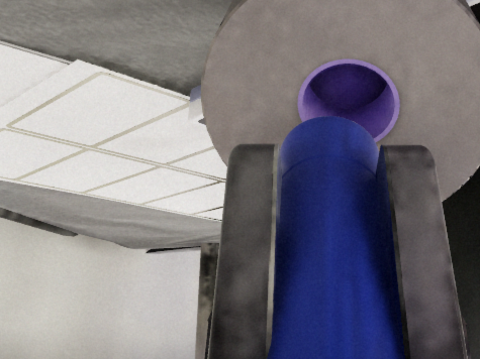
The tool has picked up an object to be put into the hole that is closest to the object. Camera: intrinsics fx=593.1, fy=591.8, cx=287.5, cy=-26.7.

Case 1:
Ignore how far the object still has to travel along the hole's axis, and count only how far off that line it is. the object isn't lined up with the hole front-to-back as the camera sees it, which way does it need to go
back, away from the camera
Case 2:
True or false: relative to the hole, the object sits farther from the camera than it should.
False
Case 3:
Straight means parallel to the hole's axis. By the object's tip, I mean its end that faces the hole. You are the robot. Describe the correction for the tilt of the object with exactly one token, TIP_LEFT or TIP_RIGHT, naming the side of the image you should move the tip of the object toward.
TIP_RIGHT
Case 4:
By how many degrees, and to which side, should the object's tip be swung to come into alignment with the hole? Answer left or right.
2 degrees, right
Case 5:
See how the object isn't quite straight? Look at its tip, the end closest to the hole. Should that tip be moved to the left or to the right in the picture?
Right
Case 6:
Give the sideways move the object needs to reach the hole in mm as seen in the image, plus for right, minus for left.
+4 mm
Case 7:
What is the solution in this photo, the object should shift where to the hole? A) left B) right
B
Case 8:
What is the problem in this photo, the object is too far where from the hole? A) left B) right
A
